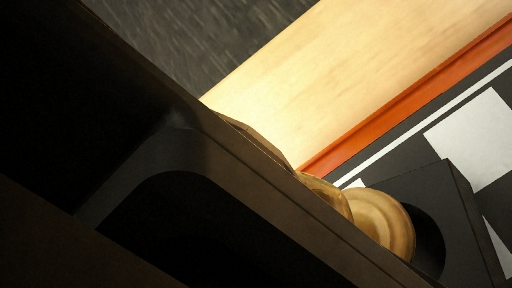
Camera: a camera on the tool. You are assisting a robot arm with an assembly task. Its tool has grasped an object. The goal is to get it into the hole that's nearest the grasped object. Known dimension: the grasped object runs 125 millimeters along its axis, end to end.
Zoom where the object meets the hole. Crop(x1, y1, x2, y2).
crop(300, 98, 490, 288)
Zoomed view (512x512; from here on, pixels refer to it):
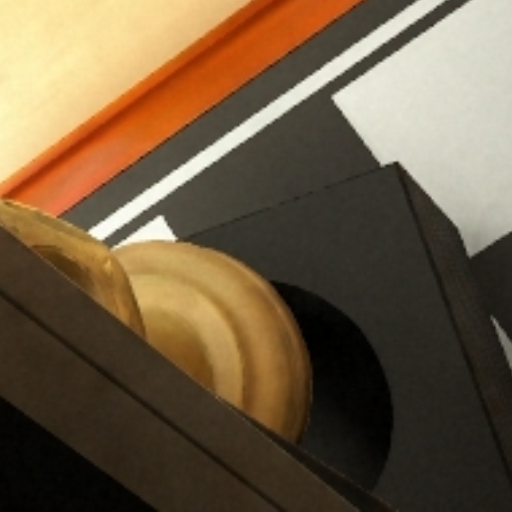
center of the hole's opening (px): (252, 413)
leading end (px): (176, 382)
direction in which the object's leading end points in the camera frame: [0.53, 0.21, 0.82]
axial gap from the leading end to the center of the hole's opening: 33.1 mm
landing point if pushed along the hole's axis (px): (253, 412)

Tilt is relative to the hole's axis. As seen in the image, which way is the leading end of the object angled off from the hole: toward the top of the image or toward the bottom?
top
